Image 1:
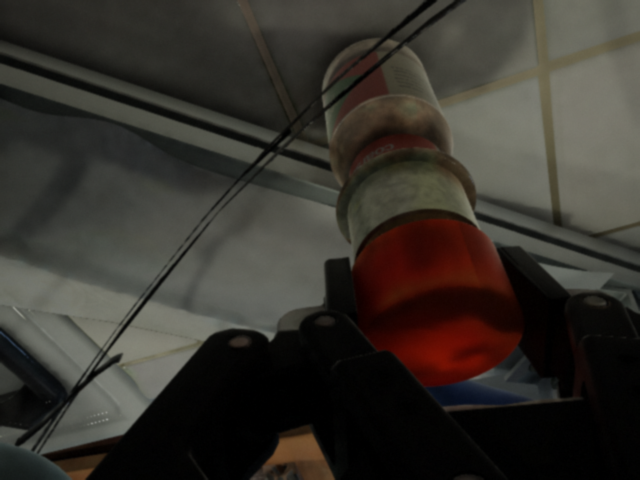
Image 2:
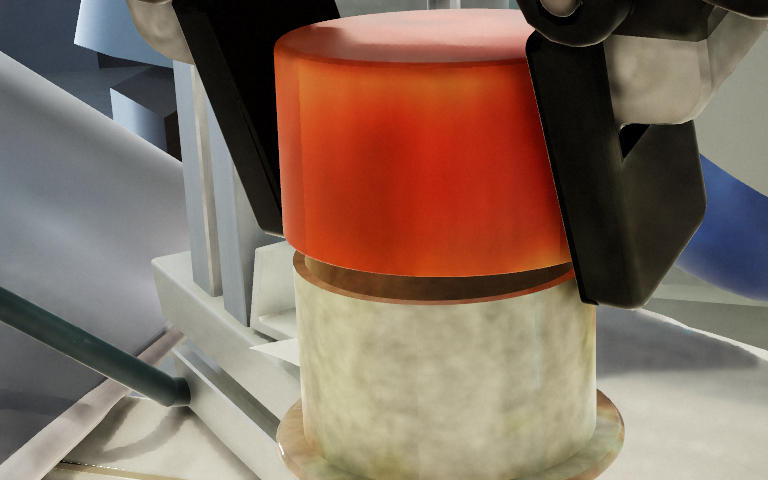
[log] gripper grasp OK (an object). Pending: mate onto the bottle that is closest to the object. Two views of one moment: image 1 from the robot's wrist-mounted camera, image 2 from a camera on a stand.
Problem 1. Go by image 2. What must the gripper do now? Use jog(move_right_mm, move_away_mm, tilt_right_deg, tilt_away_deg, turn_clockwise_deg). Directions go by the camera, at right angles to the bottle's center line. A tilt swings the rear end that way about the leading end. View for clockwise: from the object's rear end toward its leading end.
jog(-1.2, -3.3, -1, -2, 0)
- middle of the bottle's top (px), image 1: [419, 260]
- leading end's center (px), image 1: [423, 273]
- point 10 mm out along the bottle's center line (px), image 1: [426, 285]
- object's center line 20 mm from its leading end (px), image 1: [438, 328]
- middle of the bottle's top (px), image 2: [443, 251]
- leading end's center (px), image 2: [452, 226]
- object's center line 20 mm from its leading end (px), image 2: [449, 70]
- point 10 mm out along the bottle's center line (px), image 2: [440, 174]
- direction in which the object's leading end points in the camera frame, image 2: [0.03, 0.96, 0.28]
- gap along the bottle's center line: 2.2 mm
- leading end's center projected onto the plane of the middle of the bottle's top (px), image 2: [452, 242]
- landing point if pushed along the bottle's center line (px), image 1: [422, 268]
